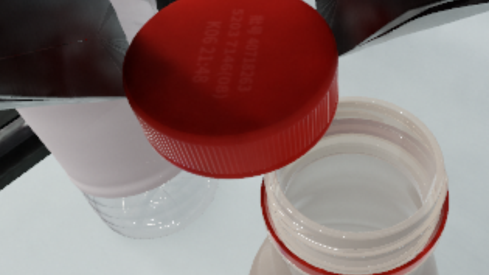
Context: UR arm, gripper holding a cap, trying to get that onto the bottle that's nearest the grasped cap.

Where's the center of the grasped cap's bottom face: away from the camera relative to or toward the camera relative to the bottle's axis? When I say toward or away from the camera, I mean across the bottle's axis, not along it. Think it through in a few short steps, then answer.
Leading end at (239, 93), bottle at (355, 159)
Gap along the axis ≈ 6.2 mm
Pushed straight on, it lands at (244, 114)
Its miss has a component of 56.0 px away from the camera
Scale that way ≈ 3.81 px/mm
Offset = 56.0 / 3.81 = 14.7 mm
=> Away

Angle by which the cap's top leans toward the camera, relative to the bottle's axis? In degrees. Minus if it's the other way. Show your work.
If it were straight, the cap would be seen about 45° from end-on
It's seen about 42° from end-on
Its top leans 45 - 42 = 3° toward the camera, so its leading end points away from the camera
=> 3

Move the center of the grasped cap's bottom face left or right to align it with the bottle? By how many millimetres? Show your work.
Leading end at (239, 93), bottle at (355, 159)
Gap along the axis ≈ 6.2 mm
Pushed straight on, it lands at (244, 114)
Its miss has a component of 105.6 px left
Scale that way ≈ 4.88 px/mm
Offset = 105.6 / 4.88 = 21.6 mm
=> Right, 21.6 mm

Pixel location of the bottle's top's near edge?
(370, 240)

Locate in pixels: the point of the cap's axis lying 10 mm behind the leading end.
(231, 58)

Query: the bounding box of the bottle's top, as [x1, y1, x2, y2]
[269, 95, 444, 238]

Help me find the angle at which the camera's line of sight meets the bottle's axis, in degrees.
36 degrees

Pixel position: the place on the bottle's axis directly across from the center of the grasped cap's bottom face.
(356, 139)

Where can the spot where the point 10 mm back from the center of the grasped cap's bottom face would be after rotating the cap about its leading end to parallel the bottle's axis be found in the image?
(230, 56)
